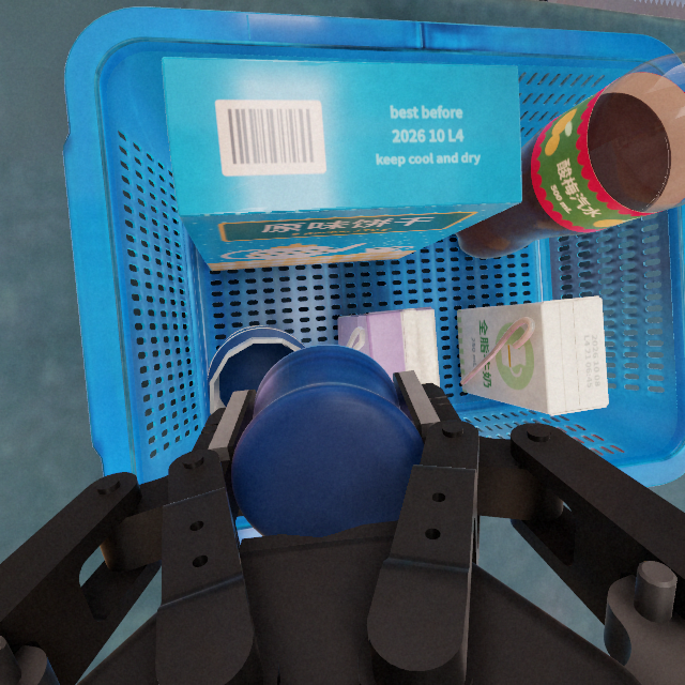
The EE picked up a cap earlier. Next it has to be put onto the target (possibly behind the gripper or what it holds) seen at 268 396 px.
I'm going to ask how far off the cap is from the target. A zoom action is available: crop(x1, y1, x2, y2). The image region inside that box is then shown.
crop(90, 210, 470, 590)
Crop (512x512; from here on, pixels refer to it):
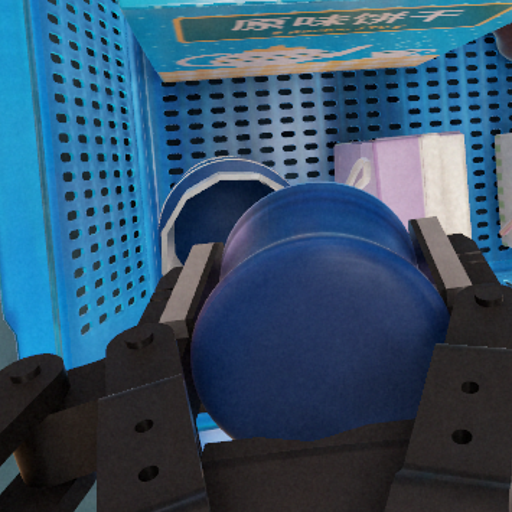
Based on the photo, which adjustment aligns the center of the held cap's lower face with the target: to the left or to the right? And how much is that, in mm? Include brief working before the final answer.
Leading end at x=319, y=273, target at x=240, y=251
Gap along the axis ≈ 15.1 mm
Pushed straight on, it lands at x=309, y=263
Its miss has a component of 68.8 px to the right
Scale that way ≈ 3.83 px/mm
Offset = 68.8 / 3.83 = 18.0 mm
Answer: Left, 18.0 mm
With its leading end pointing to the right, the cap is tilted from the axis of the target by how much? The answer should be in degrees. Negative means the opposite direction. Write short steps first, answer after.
Leading end at x=319, y=273
30 mm back along its center line: x=323, y=344
If it were straight, that would be at x=346, y=300
The difference has a component of 20.8 px to the left
At about 5.04 px/mm, that's 20.8 / 5.04 = 4.1 mm
Its rear end leans asin(4.1 / 30) = 8° that way, so its leading end points to the right
Answer: 8
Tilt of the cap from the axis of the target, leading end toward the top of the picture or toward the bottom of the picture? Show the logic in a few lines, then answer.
Leading end at x=319, y=273
30 mm back along its center line: x=323, y=344
If it were straight, that would be at x=346, y=300
The difference has a component of 44.9 px toward the bottom of the picture
At about 5.1 px/mm, that's 44.9 / 5.1 = 8.8 mm
Its rear end leans asin(8.8 / 30) = 17° that way, so its leading end points toward the top of the picture
Answer: Up
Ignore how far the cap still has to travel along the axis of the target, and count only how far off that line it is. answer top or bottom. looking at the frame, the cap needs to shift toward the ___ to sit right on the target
top
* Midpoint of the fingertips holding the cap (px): x=320, y=273
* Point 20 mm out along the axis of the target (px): x=245, y=263
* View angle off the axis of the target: 9 degrees
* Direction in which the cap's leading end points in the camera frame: [-0.06, -0.32, 0.95]
